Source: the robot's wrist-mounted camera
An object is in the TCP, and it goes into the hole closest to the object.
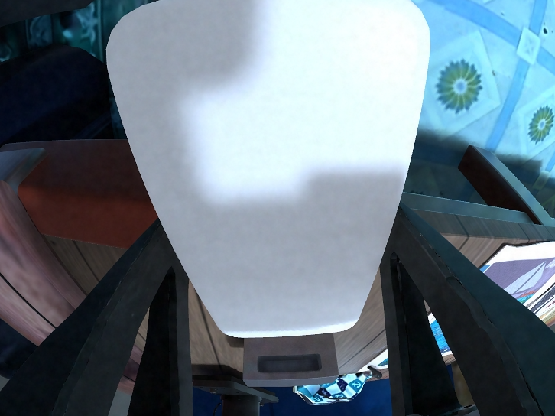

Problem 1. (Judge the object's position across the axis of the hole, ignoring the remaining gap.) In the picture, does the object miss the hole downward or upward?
It misses downward in the picture.

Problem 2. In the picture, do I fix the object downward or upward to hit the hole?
Fix it upward in the picture.

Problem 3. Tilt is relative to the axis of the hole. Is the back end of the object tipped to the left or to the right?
left

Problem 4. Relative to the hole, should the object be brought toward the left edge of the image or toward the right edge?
It should be brought toward the right edge.

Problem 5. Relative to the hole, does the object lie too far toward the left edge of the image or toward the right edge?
It lies too far toward the left edge.
